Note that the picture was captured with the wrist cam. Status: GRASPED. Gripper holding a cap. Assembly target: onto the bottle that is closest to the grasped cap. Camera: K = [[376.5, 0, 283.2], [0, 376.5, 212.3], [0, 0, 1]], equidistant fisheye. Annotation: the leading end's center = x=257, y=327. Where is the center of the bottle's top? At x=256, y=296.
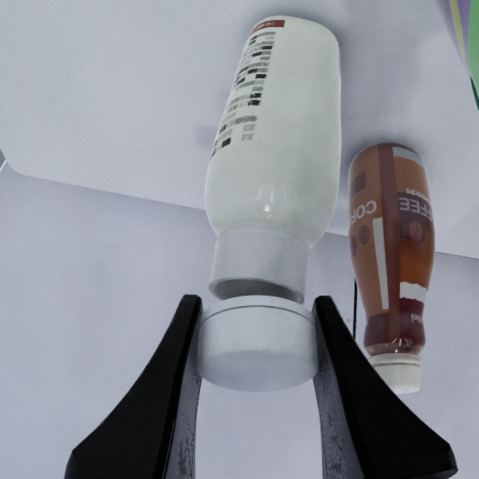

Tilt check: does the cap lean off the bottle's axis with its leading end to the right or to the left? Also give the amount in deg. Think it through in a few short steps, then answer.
Leading end at x=257, y=327
10 mm back along its center line: x=257, y=353
If it were straight, that would be at x=253, y=355
The difference has a component of 3.5 px to the right
At about 3.07 px/mm, that's 3.5 / 3.07 = 1.1 mm
Its tail end leans asin(1.1 / 10) = 6° that way, so its leading end points to the left
So: 6 degrees left
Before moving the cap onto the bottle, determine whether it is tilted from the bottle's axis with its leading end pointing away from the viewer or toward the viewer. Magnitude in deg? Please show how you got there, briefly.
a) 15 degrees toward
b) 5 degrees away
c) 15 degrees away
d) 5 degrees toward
Leading end at x=257, y=327
10 mm back along its center line: x=257, y=353
If it were straight, that would be at x=253, y=355
The difference has a component of 1.4 px toward the viewer
At about 0.53 px/mm, that's 1.4 / 0.53 = 2.6 mm
Its tail end leans asin(2.6 / 10) = 15° that way, so its leading end points away from the viewer
So: c
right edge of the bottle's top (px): x=304, y=302
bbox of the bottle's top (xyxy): [208, 277, 304, 311]
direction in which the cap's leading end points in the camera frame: [-0.04, -0.69, 0.73]
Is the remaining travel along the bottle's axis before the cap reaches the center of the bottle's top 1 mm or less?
no
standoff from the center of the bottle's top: 10.6 mm
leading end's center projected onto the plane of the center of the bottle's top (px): x=261, y=298
